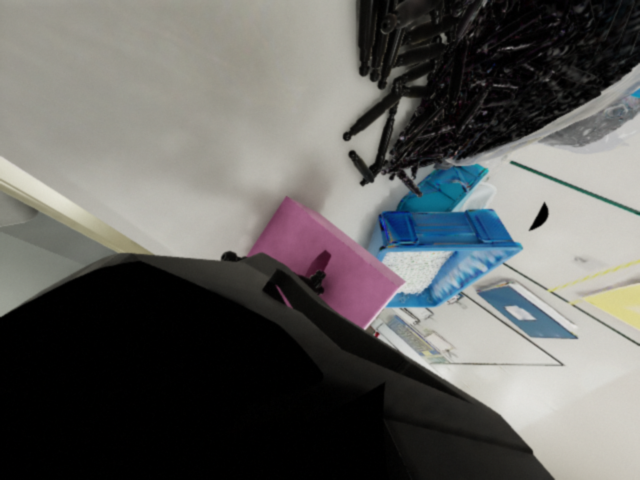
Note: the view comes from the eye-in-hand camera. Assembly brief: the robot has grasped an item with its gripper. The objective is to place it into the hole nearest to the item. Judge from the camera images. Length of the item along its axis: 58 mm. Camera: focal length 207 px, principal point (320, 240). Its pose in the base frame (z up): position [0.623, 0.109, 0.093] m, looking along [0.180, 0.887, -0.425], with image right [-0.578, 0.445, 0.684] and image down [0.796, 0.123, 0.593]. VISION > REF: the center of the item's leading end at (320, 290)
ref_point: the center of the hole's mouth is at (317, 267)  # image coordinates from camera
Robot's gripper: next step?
Tilt the item's tail end 18° down in the image and 12° towards the camera, pivoting on its leading end. Shift the item 13 mm up in the image and 2 mm away from the camera. Then guide it straight in.
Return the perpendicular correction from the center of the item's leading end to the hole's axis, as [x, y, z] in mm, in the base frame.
[-7.8, 0.0, -11.0]
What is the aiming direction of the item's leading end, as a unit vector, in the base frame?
[0.07, 0.93, 0.36]
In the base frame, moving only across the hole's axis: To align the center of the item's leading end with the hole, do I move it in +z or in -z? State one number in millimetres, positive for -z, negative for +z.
+11
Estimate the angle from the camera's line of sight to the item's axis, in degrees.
41°
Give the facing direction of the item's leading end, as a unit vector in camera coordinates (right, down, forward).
[0.62, 0.38, 0.68]
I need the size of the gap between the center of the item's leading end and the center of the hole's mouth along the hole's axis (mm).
2 mm
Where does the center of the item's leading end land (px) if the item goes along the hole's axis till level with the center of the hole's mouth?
(322, 290)
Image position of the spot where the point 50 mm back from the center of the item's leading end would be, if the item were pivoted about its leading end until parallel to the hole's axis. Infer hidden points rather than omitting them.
(257, 304)
